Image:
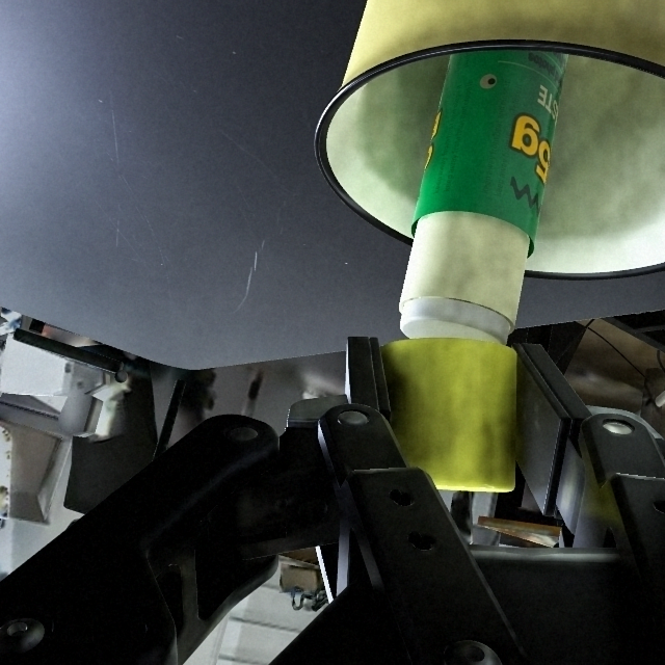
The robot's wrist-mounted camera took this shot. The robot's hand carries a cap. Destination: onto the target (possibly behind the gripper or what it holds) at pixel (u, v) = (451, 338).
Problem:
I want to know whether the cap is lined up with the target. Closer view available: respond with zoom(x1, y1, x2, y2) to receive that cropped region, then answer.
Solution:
zoom(280, 270, 580, 570)
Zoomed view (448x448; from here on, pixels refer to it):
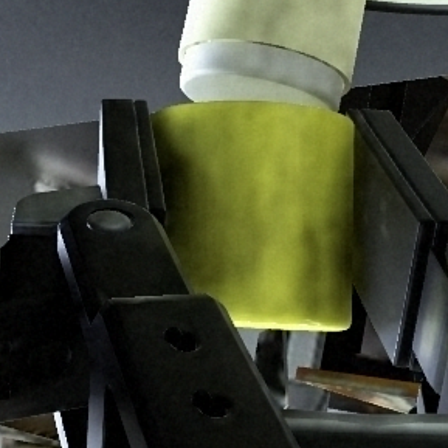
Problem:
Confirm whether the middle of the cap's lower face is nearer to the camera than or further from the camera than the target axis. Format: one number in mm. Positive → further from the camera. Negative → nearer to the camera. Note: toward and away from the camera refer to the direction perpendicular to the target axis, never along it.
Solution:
-4.8
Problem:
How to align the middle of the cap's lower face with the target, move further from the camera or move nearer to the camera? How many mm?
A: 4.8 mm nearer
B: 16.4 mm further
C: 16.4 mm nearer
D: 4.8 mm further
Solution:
D
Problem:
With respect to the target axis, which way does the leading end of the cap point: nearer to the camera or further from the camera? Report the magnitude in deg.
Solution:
4° nearer
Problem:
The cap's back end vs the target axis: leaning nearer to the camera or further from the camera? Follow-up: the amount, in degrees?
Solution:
4° further
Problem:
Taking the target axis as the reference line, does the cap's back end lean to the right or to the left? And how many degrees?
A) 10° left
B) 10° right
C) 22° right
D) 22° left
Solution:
B
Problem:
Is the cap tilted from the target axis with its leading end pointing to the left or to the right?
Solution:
Left
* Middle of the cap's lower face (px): (250, 122)
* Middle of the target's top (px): (256, 102)
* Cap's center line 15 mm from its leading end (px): (247, 222)
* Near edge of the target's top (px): (261, 77)
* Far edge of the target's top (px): (252, 124)
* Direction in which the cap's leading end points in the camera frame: [0.06, -0.97, 0.22]
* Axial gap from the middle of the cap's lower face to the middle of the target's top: 4.8 mm
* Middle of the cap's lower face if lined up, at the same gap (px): (250, 131)
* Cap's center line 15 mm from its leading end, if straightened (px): (230, 218)
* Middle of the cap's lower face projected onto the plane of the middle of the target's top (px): (256, 92)
